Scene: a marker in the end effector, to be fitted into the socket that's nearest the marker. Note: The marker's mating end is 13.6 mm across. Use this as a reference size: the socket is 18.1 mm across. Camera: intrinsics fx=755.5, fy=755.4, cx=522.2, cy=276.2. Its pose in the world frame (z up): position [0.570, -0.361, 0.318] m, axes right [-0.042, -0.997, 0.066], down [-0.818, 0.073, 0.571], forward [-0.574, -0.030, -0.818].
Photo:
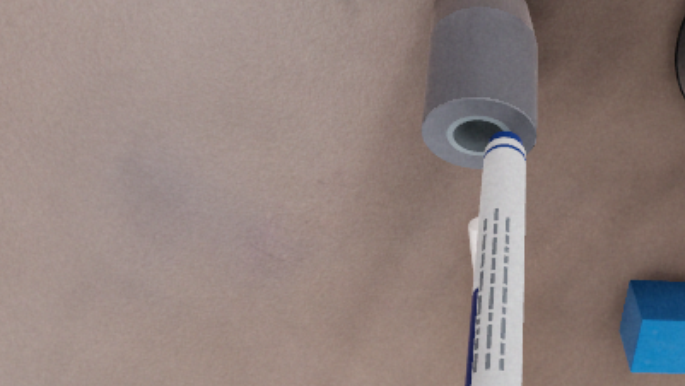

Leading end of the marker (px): (505, 144)
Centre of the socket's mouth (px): (479, 136)
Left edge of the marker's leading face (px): (488, 143)
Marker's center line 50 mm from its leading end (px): (499, 254)
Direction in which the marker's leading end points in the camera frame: [0.02, -0.74, 0.67]
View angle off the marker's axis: 38°
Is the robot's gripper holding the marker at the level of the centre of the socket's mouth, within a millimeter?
No
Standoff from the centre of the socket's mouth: 11 mm
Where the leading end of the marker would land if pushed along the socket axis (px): (506, 117)
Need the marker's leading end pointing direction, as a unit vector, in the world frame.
[0.22, -0.09, -0.97]
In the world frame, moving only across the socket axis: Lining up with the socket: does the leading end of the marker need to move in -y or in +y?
+y
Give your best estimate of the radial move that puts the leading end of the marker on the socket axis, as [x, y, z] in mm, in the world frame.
[-8.7, 9.6, -5.7]
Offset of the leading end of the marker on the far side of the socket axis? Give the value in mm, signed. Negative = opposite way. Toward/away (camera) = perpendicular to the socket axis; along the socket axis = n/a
-11
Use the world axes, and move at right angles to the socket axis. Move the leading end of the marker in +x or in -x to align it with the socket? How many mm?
-x, 9 mm
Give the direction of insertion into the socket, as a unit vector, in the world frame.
[0.47, -0.09, -0.88]
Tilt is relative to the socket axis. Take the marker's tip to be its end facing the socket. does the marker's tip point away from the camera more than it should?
yes
